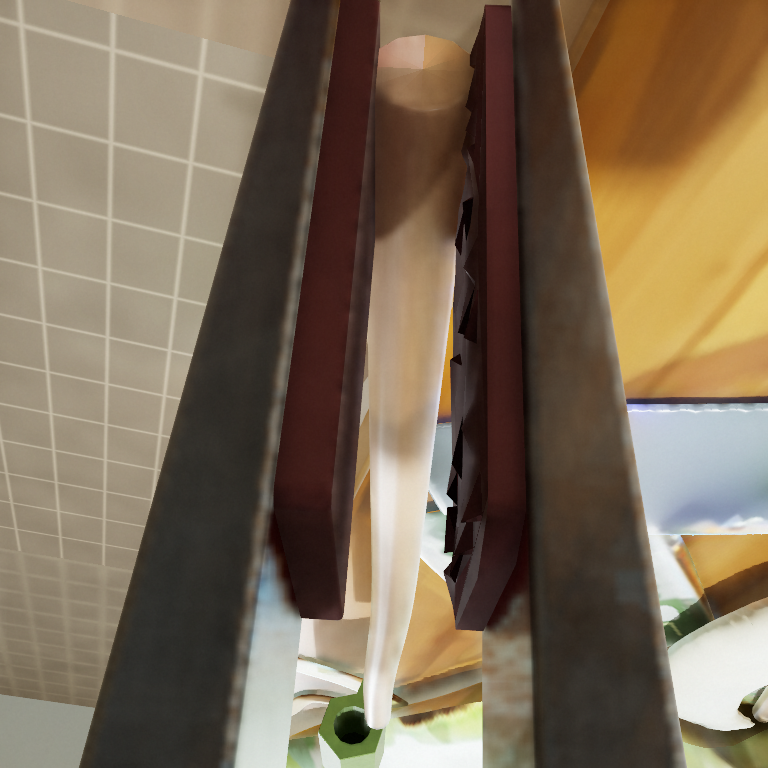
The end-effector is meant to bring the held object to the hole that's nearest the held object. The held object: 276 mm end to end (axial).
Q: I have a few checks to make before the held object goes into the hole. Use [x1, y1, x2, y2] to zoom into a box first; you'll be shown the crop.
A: [290, 638, 420, 768]
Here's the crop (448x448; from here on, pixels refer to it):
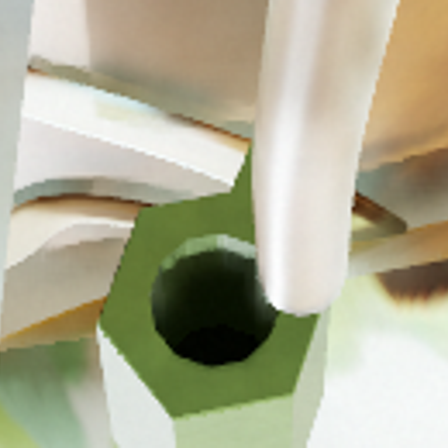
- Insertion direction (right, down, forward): [-0.02, 0.59, 0.80]
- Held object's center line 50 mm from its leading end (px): [309, 164]
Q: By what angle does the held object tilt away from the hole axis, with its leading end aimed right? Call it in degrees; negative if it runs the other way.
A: 0
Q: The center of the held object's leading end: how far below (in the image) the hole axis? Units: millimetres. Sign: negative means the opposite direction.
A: +3.2
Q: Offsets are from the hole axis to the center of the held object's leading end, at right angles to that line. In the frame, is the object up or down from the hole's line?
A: It's down from the line in the frame.
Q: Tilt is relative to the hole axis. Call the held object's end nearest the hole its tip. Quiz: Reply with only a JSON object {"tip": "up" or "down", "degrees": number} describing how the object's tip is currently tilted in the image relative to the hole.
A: {"tip": "up", "degrees": 6}
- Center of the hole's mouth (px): [215, 299]
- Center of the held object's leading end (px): [302, 269]
